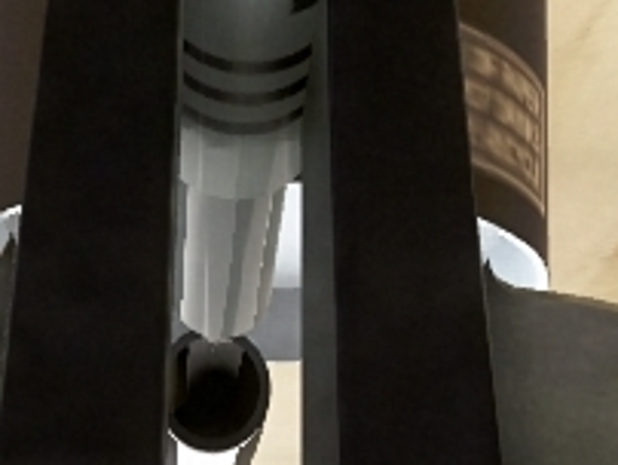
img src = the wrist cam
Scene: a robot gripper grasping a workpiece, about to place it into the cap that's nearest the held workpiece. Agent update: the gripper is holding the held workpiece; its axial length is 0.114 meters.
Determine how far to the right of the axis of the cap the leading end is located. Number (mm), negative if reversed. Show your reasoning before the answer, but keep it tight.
Leading end at (220, 288), cap at (213, 386)
Gap along the axis ≈ 35.4 mm
Pushed straight in, it lands at (206, 388)
Its miss has a component of 6.3 px left
Scale that way ≈ 9.1 px/mm
Offset = 6.3 / 9.1 = 0.7 mm
Final answer: -0.7

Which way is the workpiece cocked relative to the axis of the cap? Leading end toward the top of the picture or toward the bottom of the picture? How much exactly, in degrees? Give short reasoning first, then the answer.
Leading end at (220, 288)
30 mm back along its center line: (237, 98)
If it were straight, that would be at (238, 157)
The difference has a component of 60.9 px toward the top of the picture
At about 13.27 px/mm, that's 60.9 / 13.27 = 4.6 mm
Its back end leans asin(4.6 / 30) = 9° that way, so its leading end points toward the bottom of the picture
Final answer: 9° down
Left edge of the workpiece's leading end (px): (169, 287)
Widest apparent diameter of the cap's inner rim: 103 px
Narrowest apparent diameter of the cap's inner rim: 93 px
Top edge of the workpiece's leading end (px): (220, 239)
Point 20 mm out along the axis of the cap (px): (220, 334)
